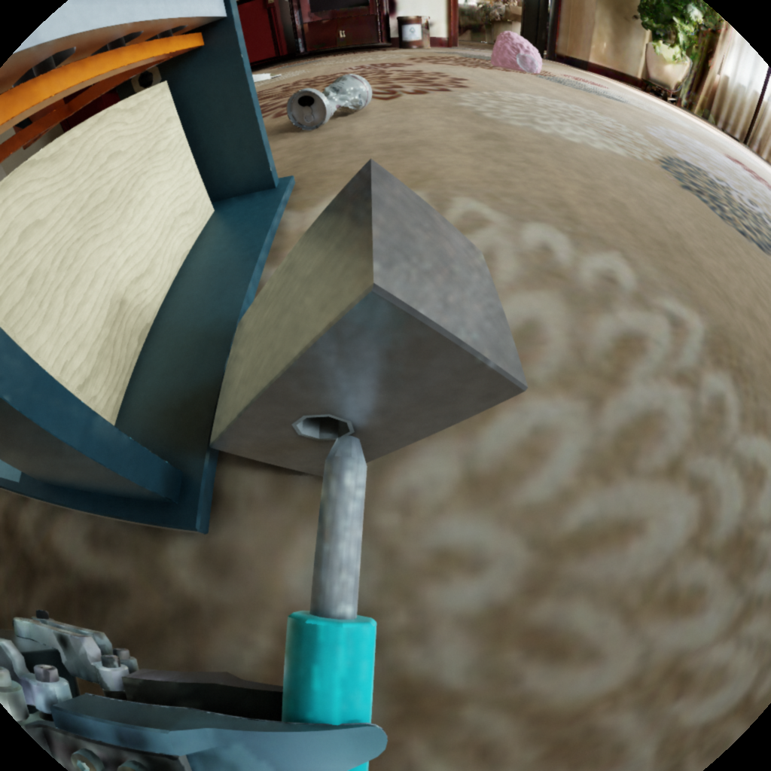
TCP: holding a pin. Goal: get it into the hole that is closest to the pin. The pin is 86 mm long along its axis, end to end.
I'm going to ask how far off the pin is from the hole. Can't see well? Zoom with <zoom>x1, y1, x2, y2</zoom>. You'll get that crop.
<zoom>210, 350, 420, 560</zoom>
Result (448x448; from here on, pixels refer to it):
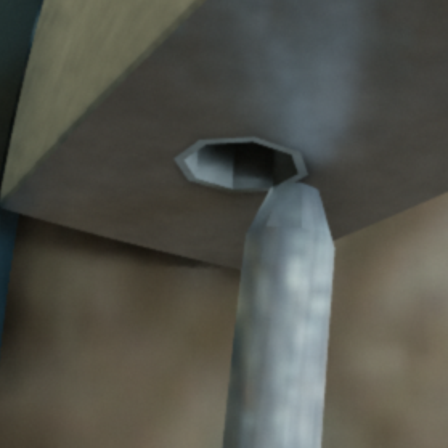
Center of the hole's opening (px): (241, 167)
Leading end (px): (296, 190)
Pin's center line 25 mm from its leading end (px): (274, 420)
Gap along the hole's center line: 1.8 mm
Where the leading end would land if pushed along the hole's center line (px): (296, 175)
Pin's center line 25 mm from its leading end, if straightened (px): (296, 421)
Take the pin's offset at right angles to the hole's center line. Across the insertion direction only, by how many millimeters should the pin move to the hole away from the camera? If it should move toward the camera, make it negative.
-1.6 mm
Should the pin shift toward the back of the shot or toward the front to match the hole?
Toward the front
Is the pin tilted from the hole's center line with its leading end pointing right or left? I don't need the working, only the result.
Right
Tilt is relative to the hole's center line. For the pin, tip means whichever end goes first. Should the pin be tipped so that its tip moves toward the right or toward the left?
Its tip should move toward the left.
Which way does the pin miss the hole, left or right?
right
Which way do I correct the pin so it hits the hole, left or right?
left
